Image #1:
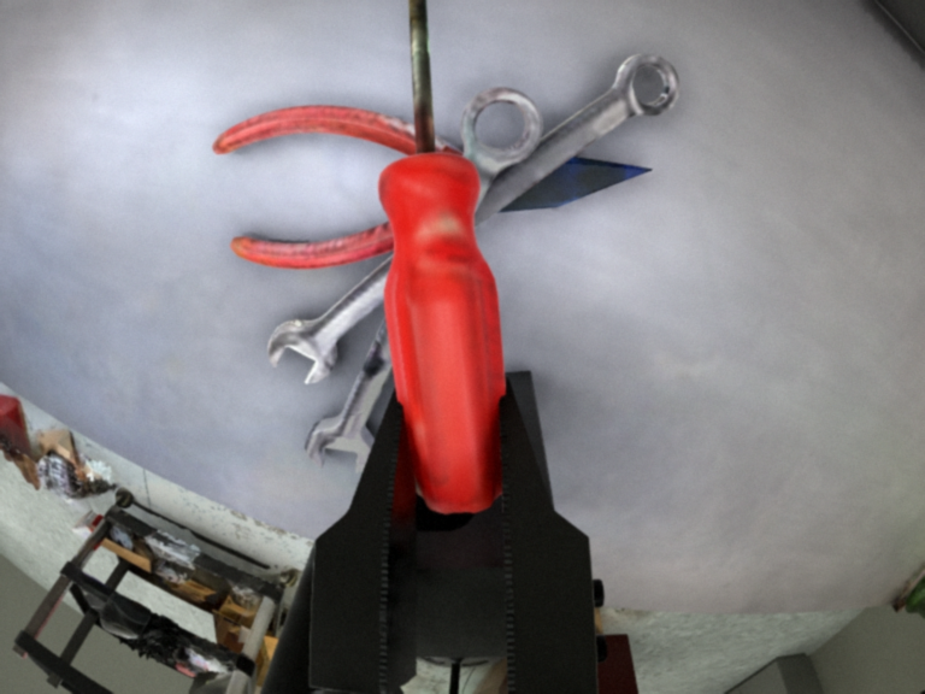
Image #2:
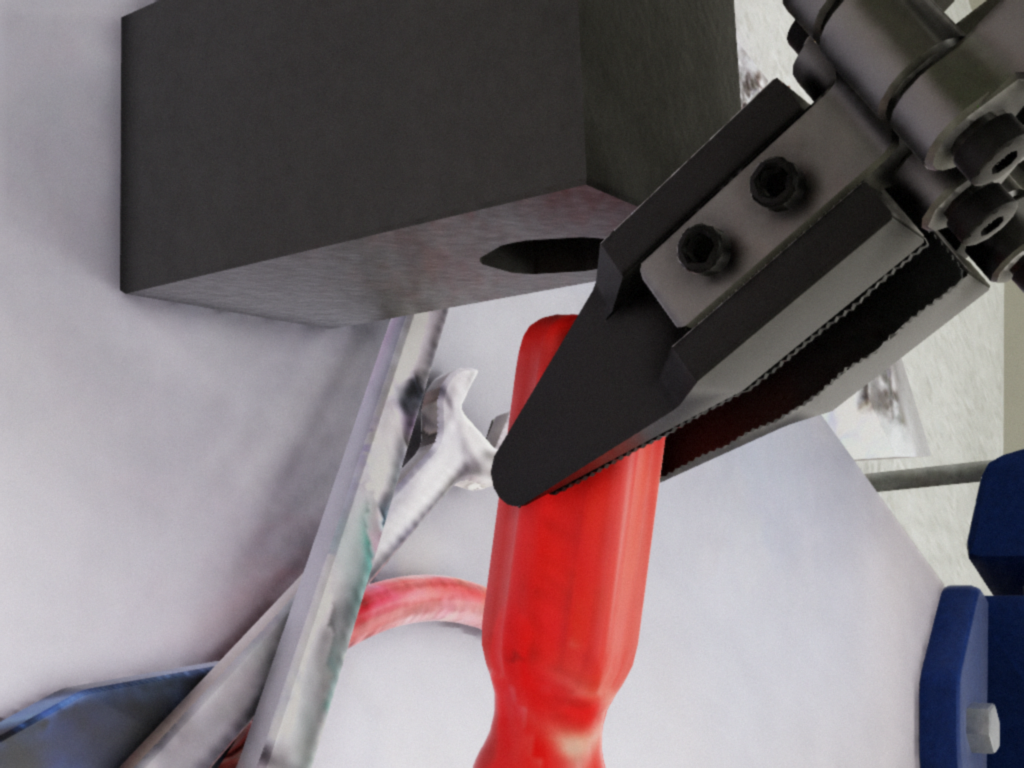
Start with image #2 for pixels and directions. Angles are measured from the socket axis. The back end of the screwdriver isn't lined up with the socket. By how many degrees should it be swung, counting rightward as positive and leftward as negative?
+11°

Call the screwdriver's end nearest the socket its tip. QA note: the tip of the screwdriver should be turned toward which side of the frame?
Left

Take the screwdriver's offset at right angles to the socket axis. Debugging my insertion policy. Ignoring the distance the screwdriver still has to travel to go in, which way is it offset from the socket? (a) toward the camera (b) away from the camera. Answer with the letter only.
a

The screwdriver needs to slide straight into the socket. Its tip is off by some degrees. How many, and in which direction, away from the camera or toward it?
6 degrees, toward the camera.

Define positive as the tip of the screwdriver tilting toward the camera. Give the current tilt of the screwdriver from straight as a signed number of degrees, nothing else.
6

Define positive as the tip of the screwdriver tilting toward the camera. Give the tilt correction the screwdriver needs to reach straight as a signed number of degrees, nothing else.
-6

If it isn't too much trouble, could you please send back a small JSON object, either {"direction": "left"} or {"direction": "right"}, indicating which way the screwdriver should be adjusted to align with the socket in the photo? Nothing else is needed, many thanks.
{"direction": "left"}

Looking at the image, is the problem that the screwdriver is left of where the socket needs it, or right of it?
It's right of it.
